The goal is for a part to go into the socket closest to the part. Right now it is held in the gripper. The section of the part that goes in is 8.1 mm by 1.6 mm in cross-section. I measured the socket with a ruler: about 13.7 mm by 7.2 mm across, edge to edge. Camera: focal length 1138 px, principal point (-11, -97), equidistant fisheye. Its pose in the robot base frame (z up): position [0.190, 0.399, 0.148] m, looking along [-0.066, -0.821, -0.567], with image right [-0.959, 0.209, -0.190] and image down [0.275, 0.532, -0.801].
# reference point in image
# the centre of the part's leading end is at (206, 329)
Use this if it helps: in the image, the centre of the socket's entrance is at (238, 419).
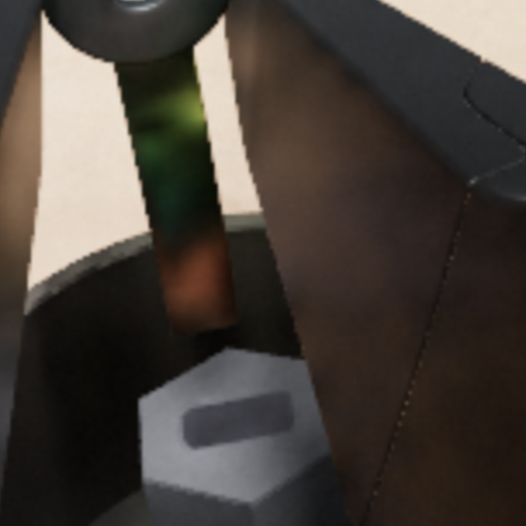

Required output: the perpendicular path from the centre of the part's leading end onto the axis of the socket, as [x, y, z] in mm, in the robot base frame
[-1.2, 2.7, 0.9]
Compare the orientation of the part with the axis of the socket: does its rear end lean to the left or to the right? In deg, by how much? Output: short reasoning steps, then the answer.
Leading end at (206, 329)
30 mm back along its center line: (163, 112)
If it were straight, that would be at (161, 110)
The difference has a component of 2.4 px to the right
At about 9.76 px/mm, that's 2.4 / 9.76 = 0.2 mm
Its rear end leans asin(0.2 / 30) = 0° that way
Answer: 0°
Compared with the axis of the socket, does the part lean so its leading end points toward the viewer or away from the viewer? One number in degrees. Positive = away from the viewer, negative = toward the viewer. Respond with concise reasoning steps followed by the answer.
Leading end at (206, 329)
30 mm back along its center line: (163, 112)
If it were straight, that would be at (161, 110)
The difference has a component of 2.3 px toward the viewer
At about 4.69 px/mm, that's 2.3 / 4.69 = 0.5 mm
Its rear end leans asin(0.5 / 30) = 1° that way, so its leading end points away from the viewer
Answer: 1
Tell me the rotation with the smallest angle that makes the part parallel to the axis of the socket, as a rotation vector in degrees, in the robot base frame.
[1, 0, 0]
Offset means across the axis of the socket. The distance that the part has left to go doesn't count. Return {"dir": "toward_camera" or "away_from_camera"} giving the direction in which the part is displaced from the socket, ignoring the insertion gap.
{"dir": "away_from_camera"}
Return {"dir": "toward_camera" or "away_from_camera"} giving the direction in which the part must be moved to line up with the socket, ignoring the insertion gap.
{"dir": "toward_camera"}
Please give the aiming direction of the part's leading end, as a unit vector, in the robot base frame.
[0.01, 0.29, -0.96]
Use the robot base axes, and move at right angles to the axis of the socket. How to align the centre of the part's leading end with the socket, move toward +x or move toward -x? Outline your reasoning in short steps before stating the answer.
Move to the right ≈ 1.7 mm, along [-0.98, 0.18, 0.06]
Move away from the viewer ≈ -2.6 mm, along [-0.19, -0.93, -0.30]
x: 1.7 × -0.98 + -2.6 × -0.19 = -1.2 mm
Answer: -x
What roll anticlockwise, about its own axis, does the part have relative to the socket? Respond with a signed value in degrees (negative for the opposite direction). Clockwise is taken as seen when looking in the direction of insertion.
4
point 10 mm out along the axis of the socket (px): (227, 360)
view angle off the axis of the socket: 45°
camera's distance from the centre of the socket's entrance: 14.2 cm
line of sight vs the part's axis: 49°
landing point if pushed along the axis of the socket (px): (222, 408)
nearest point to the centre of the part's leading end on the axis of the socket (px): (224, 340)
